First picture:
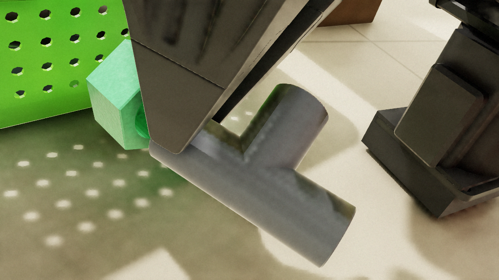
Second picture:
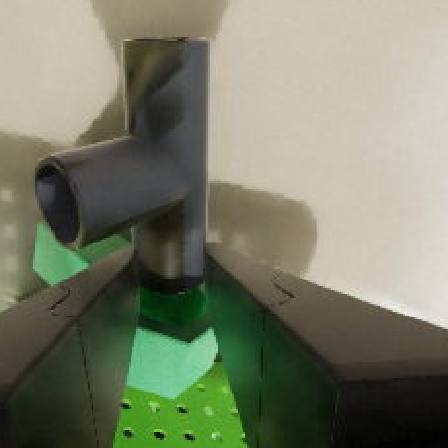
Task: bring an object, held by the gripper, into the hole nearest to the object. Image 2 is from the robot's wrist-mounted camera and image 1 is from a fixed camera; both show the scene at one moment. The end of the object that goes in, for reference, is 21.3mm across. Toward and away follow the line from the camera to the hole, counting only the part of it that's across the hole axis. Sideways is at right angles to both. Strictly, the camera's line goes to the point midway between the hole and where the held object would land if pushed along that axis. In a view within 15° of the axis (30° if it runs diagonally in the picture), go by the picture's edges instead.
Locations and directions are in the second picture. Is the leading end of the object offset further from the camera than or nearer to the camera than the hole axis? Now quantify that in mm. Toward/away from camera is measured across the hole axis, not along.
Further, 4.6 mm
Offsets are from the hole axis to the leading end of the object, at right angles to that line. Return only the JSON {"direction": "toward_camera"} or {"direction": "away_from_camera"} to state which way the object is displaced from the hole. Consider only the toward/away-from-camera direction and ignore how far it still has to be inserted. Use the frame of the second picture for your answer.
{"direction": "away_from_camera"}
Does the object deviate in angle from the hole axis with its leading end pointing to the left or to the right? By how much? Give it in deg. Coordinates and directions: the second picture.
Right, 14°
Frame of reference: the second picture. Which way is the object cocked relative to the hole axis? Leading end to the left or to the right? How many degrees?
Right, 14°
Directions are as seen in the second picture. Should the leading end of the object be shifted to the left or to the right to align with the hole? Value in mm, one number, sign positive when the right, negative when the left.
0.9
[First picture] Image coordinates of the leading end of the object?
[169, 129]
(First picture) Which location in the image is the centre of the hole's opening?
[163, 111]
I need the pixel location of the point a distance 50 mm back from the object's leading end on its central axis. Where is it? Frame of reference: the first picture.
[295, 210]
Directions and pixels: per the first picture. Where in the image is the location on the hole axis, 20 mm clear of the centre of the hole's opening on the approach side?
[202, 144]
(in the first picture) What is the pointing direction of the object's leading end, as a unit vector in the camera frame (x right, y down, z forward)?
[-0.83, -0.51, 0.23]
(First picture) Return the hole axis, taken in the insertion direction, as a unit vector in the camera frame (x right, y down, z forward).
[-0.71, -0.56, 0.43]
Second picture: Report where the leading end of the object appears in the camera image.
[170, 273]
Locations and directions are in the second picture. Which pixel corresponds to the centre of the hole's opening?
[167, 296]
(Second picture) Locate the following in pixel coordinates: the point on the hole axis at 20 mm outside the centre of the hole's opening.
[183, 236]
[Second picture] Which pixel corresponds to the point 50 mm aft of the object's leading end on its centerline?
[167, 102]
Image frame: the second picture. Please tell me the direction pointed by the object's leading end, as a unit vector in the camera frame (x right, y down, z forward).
[0.02, 0.94, 0.35]
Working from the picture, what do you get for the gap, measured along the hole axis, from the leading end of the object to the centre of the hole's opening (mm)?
4.7 mm
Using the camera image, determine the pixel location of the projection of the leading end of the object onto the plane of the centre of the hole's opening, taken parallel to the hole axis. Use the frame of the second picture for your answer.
[167, 286]
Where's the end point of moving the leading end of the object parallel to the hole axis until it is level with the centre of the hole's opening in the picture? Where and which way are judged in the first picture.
[160, 122]
